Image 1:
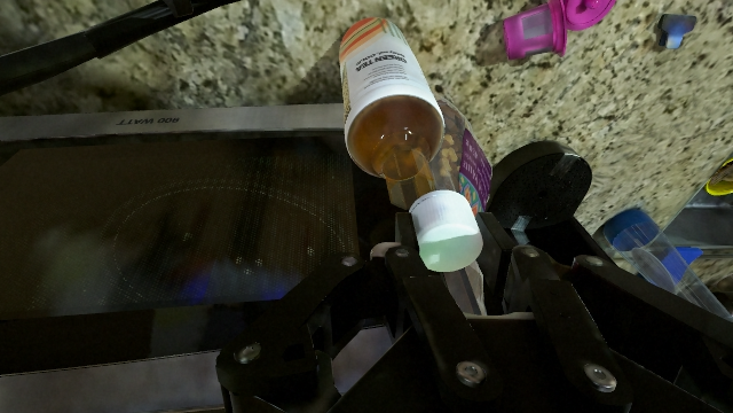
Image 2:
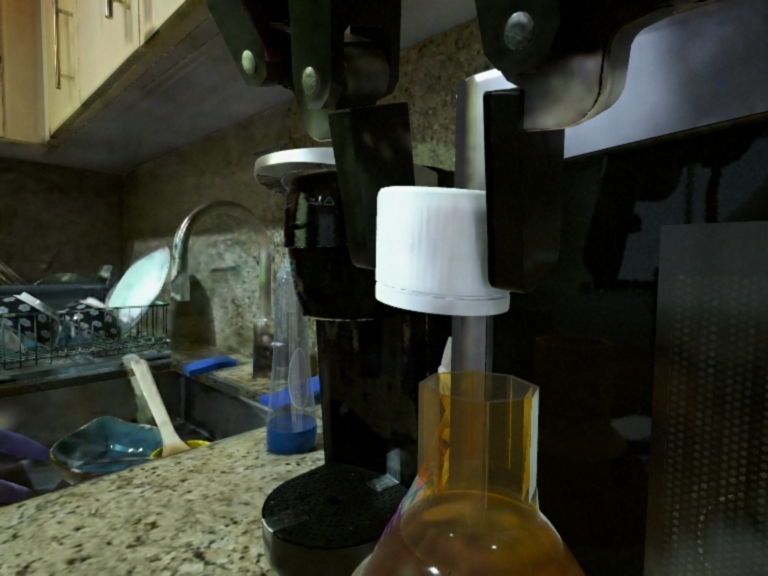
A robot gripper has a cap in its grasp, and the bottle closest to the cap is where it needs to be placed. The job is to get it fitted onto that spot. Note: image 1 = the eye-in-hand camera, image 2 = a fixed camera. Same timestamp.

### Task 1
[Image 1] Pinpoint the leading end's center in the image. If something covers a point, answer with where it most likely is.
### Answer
[438, 214]
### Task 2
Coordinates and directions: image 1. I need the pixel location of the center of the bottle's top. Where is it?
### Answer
[411, 191]
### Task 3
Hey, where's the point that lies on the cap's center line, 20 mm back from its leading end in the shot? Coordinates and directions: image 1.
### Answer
[444, 244]
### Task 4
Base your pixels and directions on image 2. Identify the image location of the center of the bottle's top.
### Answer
[478, 384]
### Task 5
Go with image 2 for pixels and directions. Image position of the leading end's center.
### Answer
[441, 301]
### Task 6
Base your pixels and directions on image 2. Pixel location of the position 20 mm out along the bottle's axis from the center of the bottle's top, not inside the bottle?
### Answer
[479, 293]
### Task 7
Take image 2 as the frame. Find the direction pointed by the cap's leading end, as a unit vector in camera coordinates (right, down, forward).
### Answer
[-0.07, 0.98, 0.17]
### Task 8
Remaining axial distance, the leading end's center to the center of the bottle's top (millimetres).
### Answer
17.7 mm
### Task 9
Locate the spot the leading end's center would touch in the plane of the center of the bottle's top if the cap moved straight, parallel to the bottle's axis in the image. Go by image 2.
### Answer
[440, 376]
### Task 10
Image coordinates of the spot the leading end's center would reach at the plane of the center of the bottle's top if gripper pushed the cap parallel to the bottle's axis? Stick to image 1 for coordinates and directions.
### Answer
[430, 191]
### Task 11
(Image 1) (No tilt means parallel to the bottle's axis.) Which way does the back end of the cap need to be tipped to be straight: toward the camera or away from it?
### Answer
The back end needs to be tipped away from the camera.
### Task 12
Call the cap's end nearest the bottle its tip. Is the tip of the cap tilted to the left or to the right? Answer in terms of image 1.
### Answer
The tip is tilted to the right.
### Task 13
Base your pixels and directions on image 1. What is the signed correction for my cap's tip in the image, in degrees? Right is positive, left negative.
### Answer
-6°
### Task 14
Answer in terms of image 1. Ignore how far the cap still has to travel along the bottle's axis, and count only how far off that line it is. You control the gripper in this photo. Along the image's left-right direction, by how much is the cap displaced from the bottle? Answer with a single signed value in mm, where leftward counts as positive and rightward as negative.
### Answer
-9.3 mm
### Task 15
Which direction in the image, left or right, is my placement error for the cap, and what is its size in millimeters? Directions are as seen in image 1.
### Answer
Right, 9.3 mm
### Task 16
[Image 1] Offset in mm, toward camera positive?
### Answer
-4.0 mm
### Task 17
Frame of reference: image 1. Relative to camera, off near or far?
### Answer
Far
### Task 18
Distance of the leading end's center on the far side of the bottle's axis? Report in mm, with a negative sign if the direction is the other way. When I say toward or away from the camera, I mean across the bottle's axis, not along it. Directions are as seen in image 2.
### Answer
5.5
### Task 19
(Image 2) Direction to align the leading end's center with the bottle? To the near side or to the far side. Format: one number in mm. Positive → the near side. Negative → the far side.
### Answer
5.5
